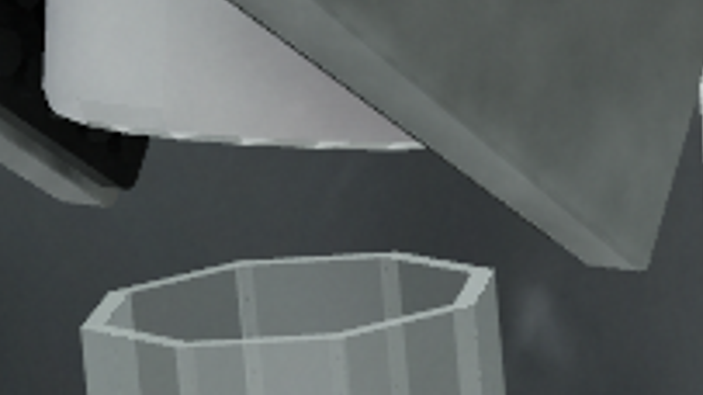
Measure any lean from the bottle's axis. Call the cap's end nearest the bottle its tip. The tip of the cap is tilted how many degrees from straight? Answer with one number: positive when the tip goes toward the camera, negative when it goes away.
+5.5°

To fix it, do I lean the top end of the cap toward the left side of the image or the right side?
Left side

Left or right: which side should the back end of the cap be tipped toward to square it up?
Left

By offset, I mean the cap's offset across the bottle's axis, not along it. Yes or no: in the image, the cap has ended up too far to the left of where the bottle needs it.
No
